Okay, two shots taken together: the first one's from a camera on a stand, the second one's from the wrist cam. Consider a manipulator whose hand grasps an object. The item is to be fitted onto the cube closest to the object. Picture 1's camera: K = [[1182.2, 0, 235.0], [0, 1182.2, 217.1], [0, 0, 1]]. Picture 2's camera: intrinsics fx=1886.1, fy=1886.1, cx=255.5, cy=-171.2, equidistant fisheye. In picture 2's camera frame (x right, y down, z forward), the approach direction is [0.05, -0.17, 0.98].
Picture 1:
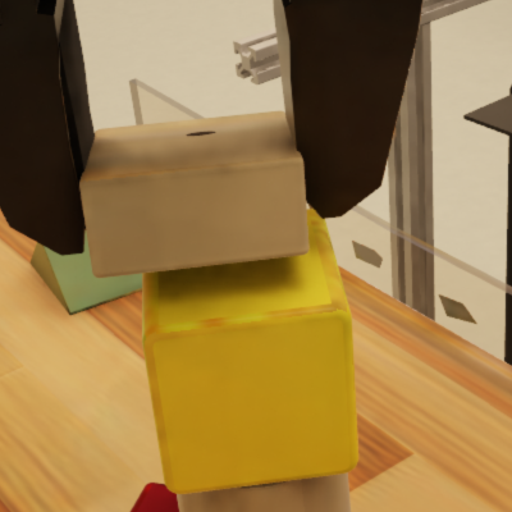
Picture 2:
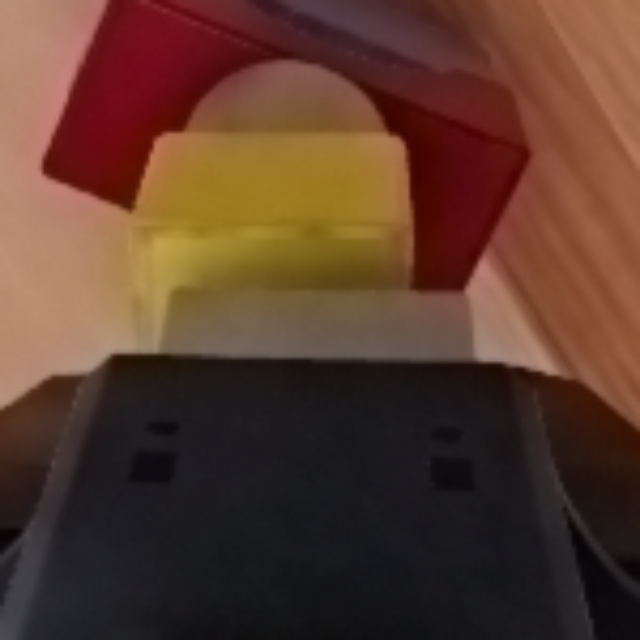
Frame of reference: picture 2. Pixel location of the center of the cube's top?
(268, 360)
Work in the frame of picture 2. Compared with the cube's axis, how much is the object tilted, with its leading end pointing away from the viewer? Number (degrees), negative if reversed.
-11
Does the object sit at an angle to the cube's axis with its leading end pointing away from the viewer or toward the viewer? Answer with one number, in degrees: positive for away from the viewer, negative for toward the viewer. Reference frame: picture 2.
-11
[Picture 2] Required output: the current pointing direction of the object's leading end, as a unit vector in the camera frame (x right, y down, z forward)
[0.05, -0.36, 0.93]
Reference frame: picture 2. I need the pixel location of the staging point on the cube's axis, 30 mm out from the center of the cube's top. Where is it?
(254, 506)
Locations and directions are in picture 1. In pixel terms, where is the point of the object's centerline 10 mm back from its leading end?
(192, 169)
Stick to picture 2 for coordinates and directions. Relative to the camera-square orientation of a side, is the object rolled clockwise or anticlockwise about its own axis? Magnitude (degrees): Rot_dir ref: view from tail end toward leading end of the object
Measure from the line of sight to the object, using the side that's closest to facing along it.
0°
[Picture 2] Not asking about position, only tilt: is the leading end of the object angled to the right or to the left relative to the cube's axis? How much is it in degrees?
1° left
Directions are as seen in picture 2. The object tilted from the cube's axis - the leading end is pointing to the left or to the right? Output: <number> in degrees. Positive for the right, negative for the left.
-1
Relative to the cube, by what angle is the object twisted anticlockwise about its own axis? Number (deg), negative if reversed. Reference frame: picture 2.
0
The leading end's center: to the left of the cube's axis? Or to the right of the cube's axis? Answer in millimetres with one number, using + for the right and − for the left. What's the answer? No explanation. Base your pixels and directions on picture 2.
5
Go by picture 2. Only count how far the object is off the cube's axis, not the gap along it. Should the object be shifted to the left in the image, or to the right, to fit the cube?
It should be shifted to the left.
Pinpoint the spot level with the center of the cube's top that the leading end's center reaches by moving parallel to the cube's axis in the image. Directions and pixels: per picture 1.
(203, 254)
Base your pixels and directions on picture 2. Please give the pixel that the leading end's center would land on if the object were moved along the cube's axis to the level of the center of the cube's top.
(317, 390)
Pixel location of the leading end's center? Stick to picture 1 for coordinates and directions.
(200, 234)
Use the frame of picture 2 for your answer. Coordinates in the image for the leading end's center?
(317, 404)
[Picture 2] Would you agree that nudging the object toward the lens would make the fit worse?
No
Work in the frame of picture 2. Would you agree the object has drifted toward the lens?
No
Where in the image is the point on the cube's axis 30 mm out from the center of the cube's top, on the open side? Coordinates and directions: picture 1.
(218, 69)
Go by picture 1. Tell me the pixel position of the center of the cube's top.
(238, 261)
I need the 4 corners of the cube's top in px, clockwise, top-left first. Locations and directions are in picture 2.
(131, 224), (409, 232), (399, 486), (135, 478)
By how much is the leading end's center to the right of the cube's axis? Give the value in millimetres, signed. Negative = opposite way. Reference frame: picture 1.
-5
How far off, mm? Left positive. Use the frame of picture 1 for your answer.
5 mm
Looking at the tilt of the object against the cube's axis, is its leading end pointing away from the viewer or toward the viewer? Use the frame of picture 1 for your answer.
toward
